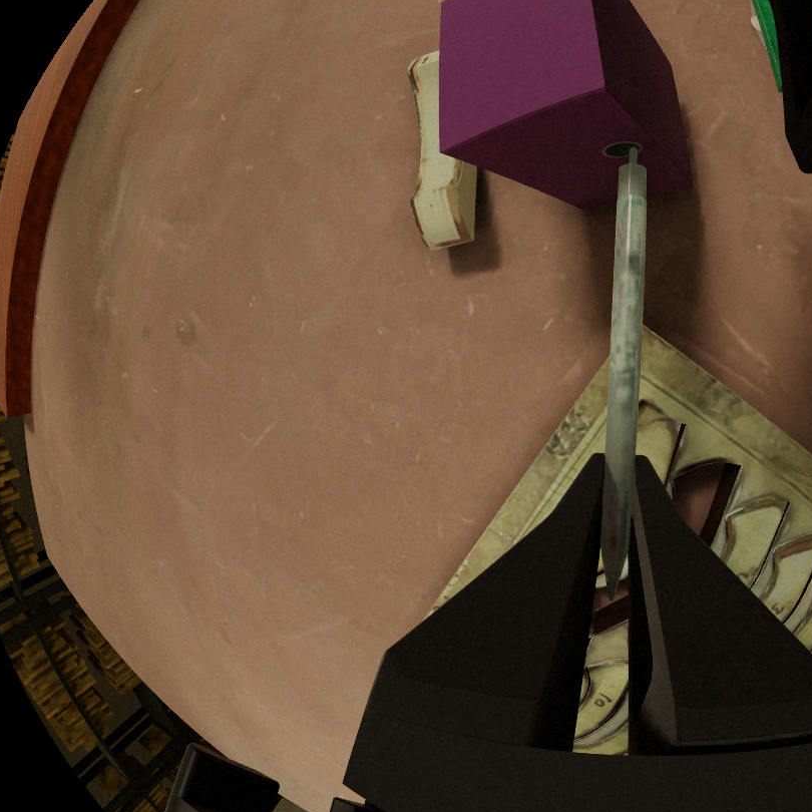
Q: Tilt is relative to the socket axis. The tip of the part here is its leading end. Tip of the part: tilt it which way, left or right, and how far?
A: 8° to the left
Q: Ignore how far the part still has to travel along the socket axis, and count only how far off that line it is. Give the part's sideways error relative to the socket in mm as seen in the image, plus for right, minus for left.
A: +3.1 mm
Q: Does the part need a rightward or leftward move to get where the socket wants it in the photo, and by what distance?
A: Leftward, 3.1 mm
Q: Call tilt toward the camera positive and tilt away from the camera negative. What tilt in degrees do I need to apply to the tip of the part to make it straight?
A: +8°
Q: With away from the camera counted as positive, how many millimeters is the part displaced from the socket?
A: -7.9 mm
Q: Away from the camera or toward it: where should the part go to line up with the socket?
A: Away from it
